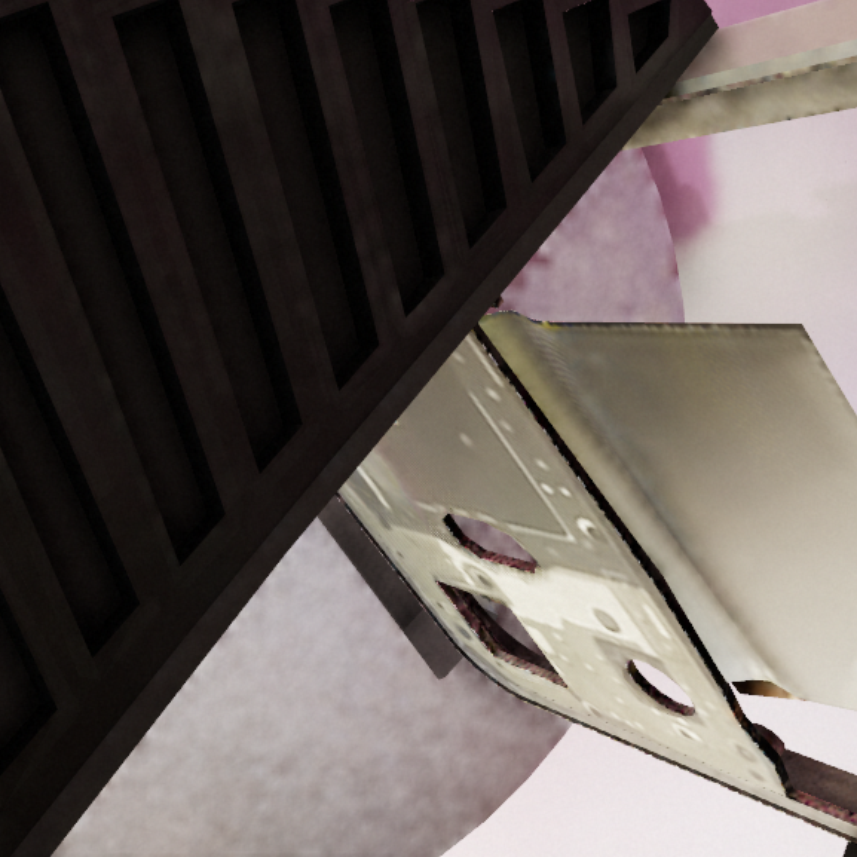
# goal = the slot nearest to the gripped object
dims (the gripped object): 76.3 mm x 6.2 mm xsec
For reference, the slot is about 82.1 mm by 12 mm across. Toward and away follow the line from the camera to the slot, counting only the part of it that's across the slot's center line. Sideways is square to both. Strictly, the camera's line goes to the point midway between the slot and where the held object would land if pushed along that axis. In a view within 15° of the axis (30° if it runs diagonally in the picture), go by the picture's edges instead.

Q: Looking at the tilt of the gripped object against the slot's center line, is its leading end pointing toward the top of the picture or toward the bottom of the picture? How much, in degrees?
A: Down, 5°
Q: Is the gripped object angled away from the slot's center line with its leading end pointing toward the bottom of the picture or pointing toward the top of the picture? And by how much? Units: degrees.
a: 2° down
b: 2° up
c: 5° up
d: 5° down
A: d
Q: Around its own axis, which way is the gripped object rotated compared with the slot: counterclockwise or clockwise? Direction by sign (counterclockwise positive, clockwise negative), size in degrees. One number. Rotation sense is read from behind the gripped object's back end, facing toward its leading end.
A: 1
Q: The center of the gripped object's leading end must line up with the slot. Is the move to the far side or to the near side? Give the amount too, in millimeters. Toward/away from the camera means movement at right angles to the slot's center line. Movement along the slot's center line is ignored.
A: Near side, 3.0 mm
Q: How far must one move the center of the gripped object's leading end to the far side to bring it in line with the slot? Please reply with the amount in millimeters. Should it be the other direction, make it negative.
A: -3.0
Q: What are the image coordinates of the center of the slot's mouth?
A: (307,422)
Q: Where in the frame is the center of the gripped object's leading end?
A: (331,452)
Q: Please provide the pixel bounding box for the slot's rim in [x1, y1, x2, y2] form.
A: [65, 113, 499, 682]
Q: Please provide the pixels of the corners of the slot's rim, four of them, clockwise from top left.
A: (65,177), (149,113), (499,616), (440,682)
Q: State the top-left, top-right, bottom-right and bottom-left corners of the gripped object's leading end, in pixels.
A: (139,247), (179,213), (494,627), (465,663)
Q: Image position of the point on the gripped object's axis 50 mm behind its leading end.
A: (632,508)
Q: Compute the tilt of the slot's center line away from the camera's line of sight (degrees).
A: 30°
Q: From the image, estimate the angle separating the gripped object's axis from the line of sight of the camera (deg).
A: 31°
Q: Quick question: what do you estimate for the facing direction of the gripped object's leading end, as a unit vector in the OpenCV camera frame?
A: [-0.50, 0.03, 0.87]
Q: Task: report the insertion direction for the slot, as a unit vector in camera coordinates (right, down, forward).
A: [-0.48, -0.06, 0.87]
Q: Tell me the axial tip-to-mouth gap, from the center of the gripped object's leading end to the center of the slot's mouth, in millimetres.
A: 2.7 mm
